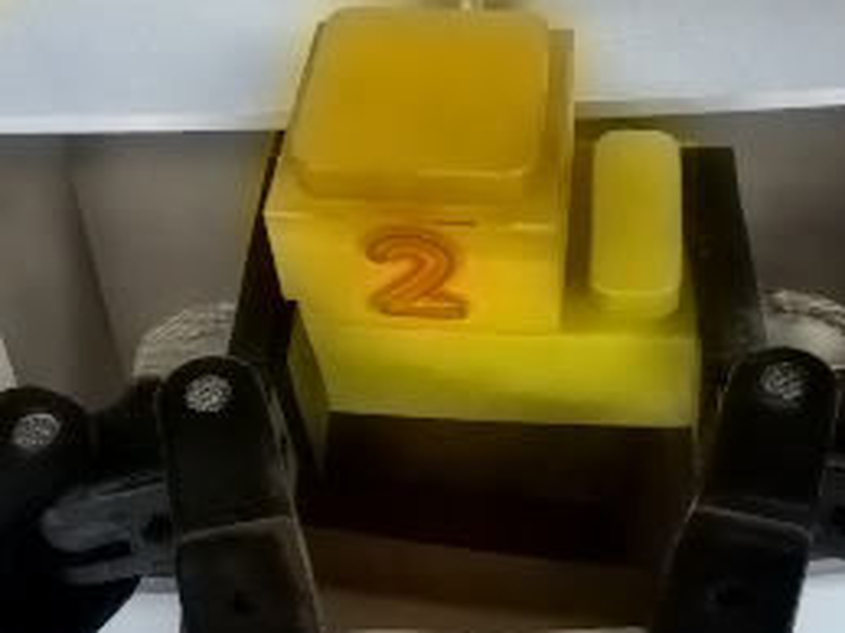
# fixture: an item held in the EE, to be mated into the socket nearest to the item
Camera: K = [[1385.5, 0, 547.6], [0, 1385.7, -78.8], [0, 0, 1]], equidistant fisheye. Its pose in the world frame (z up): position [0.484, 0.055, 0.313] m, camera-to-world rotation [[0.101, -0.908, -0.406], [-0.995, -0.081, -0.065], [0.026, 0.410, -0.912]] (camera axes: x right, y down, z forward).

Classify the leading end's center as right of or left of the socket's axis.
left
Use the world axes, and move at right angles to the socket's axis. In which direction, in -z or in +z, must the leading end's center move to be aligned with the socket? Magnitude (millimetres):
10 mm +z
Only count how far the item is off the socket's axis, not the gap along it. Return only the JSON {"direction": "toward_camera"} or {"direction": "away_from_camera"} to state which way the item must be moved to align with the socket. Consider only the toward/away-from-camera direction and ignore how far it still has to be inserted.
{"direction": "toward_camera"}
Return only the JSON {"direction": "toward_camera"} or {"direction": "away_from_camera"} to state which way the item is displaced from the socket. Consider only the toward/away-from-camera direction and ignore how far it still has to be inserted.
{"direction": "away_from_camera"}
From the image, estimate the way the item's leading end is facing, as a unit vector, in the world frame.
[-0.97, -0.12, -0.21]
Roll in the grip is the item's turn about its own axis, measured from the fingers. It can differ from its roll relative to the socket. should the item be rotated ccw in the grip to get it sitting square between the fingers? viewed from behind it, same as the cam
yes
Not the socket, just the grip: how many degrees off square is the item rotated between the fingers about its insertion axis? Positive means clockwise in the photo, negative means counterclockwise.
4°
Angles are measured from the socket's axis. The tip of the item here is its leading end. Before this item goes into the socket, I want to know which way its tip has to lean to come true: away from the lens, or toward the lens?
Toward the lens
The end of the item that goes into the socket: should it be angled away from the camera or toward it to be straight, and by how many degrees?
Toward the camera, 15°
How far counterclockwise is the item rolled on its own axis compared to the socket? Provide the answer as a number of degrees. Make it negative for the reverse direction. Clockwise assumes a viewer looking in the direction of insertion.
-4
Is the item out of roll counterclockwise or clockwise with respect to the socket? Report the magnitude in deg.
4° clockwise
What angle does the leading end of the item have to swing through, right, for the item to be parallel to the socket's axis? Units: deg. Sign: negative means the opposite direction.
-12
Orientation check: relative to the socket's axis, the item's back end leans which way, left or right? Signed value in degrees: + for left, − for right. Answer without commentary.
12
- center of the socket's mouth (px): (490, 454)
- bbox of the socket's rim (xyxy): [289, 340, 685, 572]
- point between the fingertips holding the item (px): (507, 195)
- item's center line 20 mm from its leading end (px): (503, 223)
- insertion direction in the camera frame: [-0.23, 0.89, 0.39]
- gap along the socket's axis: 15 mm
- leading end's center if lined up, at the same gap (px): (514, 375)
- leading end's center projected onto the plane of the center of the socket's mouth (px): (486, 401)
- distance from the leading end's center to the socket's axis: 10 mm
